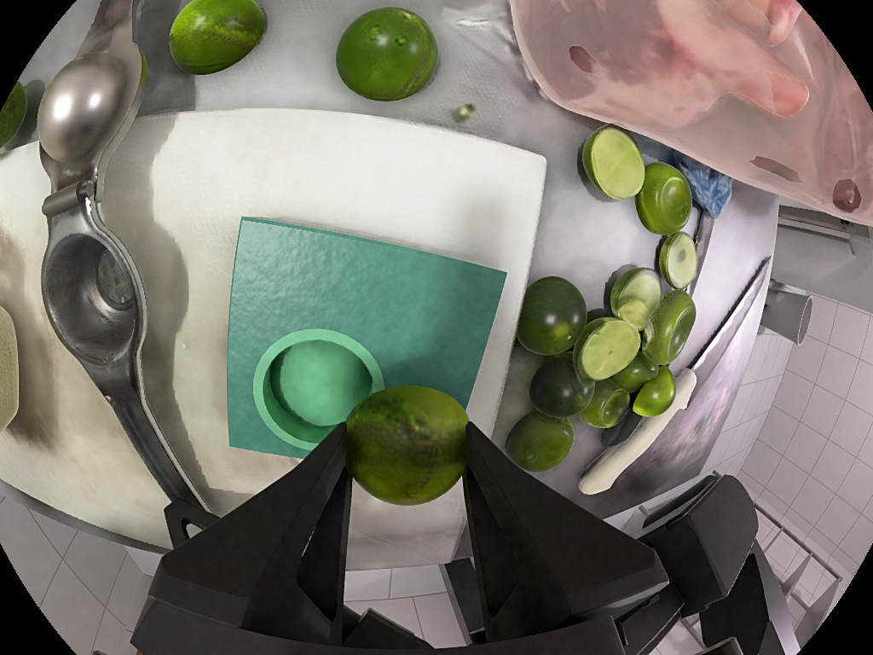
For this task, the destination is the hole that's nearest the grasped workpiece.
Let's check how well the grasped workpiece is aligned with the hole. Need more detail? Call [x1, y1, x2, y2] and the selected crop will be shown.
[230, 130, 640, 540]
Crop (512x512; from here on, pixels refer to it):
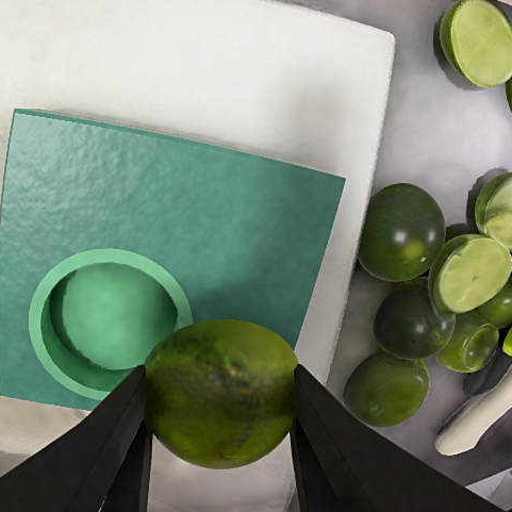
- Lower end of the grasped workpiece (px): [220, 387]
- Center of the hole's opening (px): [109, 332]
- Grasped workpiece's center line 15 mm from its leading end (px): [223, 427]
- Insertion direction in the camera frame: [-0.24, -0.30, 0.92]
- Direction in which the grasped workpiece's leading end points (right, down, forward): [-0.12, -0.40, 0.91]
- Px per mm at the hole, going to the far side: 2.8
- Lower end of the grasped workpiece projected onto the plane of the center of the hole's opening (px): [207, 342]
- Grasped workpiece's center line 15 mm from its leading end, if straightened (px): [231, 422]
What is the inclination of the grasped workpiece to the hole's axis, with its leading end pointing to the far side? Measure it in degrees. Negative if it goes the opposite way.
-6
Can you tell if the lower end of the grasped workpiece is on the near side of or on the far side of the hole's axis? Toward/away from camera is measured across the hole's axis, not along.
Far side
